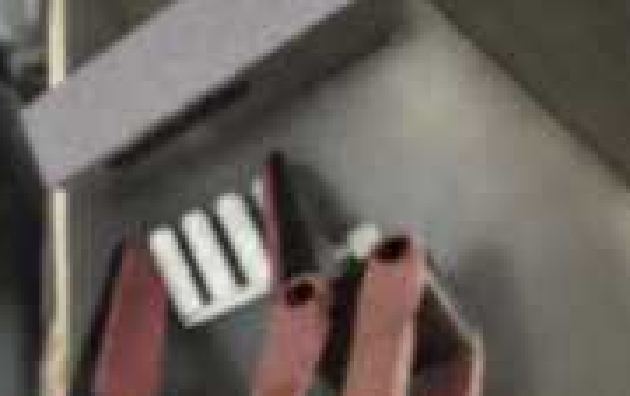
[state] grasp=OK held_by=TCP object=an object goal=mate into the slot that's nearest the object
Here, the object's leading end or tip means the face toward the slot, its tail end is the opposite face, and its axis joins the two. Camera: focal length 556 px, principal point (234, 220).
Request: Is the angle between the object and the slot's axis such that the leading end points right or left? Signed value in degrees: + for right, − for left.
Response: -0.5

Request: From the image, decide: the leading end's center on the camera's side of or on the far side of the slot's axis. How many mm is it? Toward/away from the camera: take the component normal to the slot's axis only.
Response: Hard to tell from this view: probably between 11 mm to the far side and 22 mm to the far side. A closer look or another angle would help.

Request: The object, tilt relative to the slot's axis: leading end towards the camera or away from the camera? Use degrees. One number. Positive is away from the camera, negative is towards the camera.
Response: -3.9

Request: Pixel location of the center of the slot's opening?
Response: (175, 128)

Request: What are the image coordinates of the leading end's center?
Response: (209, 206)

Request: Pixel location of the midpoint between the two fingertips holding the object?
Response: (212, 221)

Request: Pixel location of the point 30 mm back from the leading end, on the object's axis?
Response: (247, 295)

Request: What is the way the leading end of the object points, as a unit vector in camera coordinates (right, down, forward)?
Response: [-0.40, -0.91, 0.15]

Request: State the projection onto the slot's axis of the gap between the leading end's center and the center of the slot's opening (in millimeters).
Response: 20 mm

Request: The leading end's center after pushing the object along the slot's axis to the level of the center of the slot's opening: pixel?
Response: (185, 151)

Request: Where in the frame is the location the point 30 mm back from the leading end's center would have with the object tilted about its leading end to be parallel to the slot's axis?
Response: (246, 295)
